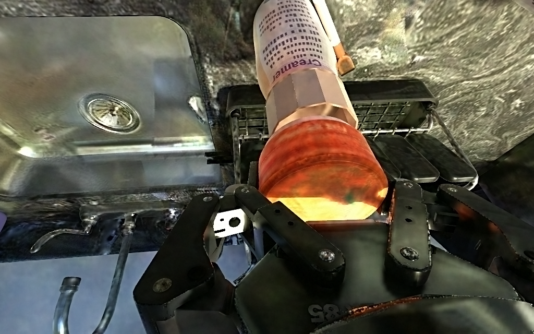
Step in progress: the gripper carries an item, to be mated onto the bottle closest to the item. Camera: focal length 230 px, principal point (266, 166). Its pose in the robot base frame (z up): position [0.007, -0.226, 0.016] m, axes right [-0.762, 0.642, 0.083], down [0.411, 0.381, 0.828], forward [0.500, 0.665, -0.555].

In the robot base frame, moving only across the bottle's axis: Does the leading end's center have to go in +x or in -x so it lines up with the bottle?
-x

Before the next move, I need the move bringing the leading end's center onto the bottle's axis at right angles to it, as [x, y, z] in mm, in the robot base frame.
[-2.9, 6.0, 0.0]

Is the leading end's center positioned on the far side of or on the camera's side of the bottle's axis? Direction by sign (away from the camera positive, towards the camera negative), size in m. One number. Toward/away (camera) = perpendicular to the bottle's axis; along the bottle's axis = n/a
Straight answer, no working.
-0.0044

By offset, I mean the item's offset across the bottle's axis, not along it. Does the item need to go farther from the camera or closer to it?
Farther from the camera, by 4.4 mm.

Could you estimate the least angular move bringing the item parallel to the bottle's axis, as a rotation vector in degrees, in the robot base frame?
[-10, 4, 0]

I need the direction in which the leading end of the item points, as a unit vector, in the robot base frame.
[0.07, 0.17, -0.98]

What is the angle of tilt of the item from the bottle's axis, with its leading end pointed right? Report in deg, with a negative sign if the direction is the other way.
0

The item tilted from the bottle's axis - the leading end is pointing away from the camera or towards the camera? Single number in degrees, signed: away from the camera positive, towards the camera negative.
11

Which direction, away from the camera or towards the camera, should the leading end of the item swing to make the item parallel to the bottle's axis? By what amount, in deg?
11° towards

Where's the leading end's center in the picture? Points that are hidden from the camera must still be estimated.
(310, 157)

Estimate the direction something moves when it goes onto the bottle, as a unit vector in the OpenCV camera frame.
[-0.08, -0.83, 0.55]

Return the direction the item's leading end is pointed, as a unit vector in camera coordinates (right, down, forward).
[-0.02, -0.72, 0.69]

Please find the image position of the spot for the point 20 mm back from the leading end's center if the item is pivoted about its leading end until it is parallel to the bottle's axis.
(316, 182)

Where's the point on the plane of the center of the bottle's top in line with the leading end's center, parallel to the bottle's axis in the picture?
(305, 135)
